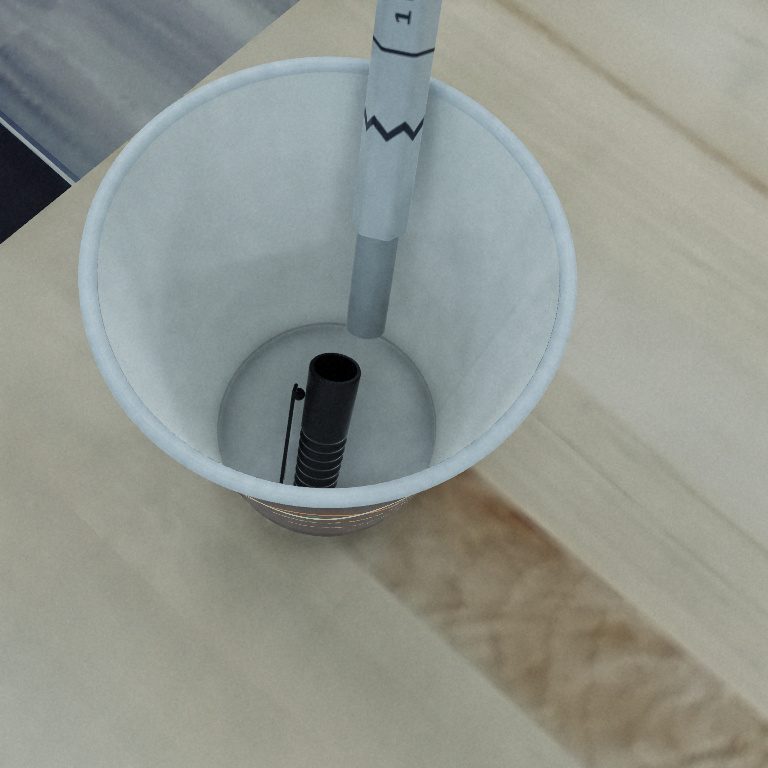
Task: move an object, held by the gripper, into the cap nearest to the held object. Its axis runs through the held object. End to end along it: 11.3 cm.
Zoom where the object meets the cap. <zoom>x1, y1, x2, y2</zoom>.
<zoom>250, 170, 520, 440</zoom>
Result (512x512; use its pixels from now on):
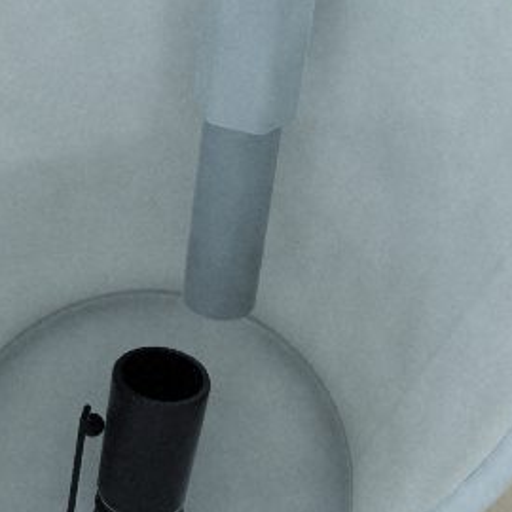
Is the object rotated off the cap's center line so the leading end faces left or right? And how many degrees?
Right, 3°
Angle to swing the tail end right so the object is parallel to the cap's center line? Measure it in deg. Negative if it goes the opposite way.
+3
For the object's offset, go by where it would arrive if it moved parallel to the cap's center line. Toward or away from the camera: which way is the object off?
Away from the camera
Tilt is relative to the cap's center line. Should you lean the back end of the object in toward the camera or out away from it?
away
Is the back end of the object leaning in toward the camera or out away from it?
toward
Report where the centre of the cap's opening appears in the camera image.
(162, 375)
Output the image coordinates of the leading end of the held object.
(219, 297)
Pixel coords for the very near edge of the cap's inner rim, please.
(157, 400)
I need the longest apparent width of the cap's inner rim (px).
84 px
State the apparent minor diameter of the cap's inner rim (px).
50 px
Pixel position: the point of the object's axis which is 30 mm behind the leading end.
(248, 80)
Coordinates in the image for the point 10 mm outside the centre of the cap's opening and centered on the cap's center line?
(173, 309)
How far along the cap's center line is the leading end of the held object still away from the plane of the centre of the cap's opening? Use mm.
11.4 mm
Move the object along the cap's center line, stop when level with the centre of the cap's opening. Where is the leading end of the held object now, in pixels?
(204, 372)
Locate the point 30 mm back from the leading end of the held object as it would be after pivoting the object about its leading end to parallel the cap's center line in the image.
(263, 73)
